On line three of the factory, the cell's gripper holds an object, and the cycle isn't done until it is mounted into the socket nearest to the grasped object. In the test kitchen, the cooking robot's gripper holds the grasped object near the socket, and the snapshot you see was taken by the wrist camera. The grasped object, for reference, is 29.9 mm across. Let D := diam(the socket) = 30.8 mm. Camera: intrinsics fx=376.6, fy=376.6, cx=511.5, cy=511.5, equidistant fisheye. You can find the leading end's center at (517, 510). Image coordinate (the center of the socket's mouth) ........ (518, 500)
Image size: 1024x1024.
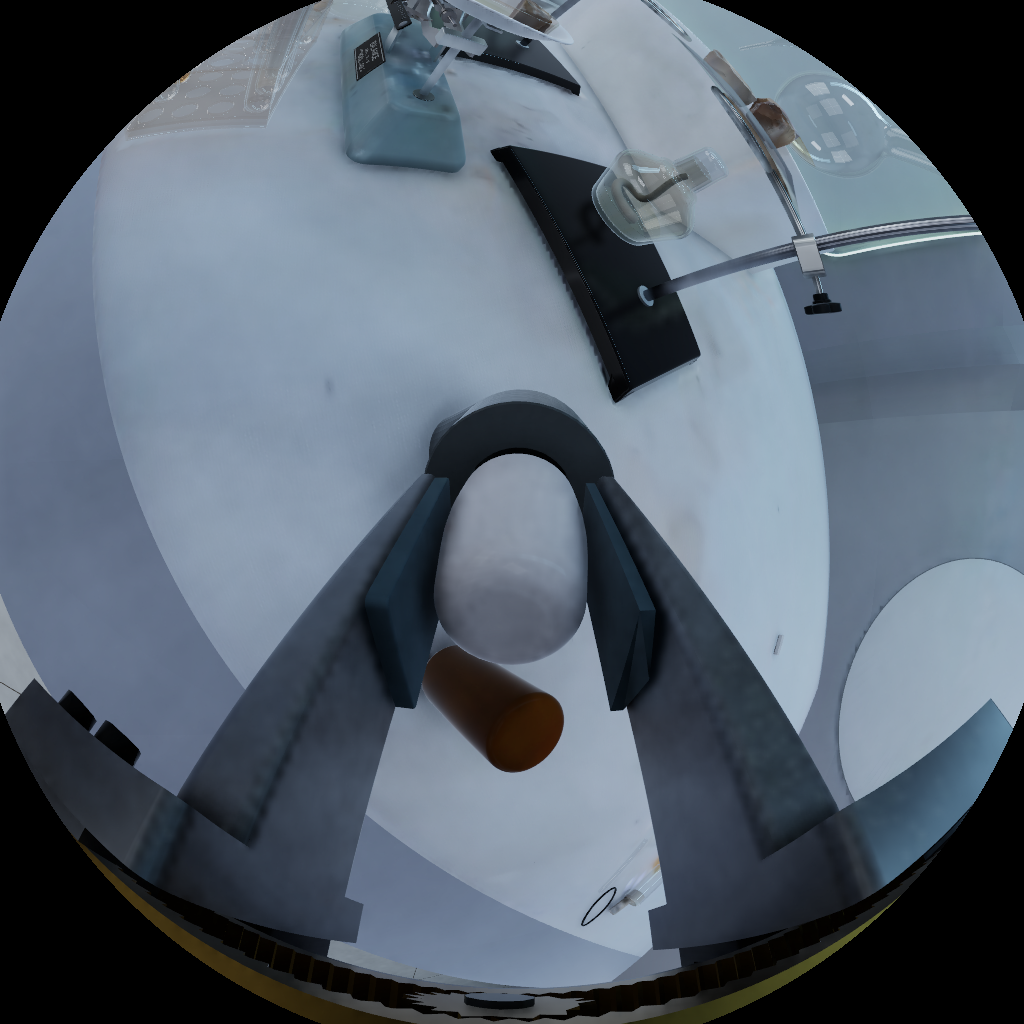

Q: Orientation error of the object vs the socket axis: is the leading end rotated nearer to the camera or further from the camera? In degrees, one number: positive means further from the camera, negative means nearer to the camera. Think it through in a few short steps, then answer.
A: Leading end at (517, 510)
30 mm back along its center line: (512, 573)
If it were straight, that would be at (514, 577)
The difference has a component of 4.0 px nearer to the camera
At about 4.65 px/mm, that's 4.0 / 4.65 = 0.9 mm
Its rear end leans asin(0.9 / 30) = 2° that way, so its leading end points further from the camera
=> 2

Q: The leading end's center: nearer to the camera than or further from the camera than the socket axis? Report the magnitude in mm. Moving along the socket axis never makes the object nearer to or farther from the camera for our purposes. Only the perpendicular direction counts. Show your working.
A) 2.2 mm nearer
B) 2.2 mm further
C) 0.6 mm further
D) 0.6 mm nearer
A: Leading end at (517, 510), socket at (518, 500)
Gap along the axis ≈ 12.0 mm
Pushed straight in, it lands at (518, 493)
Its miss has a component of 7.2 px nearer to the camera
Scale that way ≈ 3.31 px/mm
Offset = 7.2 / 3.31 = 2.2 mm
=> A

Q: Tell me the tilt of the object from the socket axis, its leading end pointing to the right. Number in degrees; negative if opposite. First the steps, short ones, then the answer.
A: Leading end at (517, 510)
30 mm back along its center line: (512, 573)
If it were straight, that would be at (514, 577)
The difference has a component of 2.0 px to the left
At about 5.59 px/mm, that's 2.0 / 5.59 = 0.4 mm
Its rear end leans asin(0.4 / 30) = 1° that way, so its leading end points to the right
=> 1

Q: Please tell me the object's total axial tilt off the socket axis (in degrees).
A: 2°
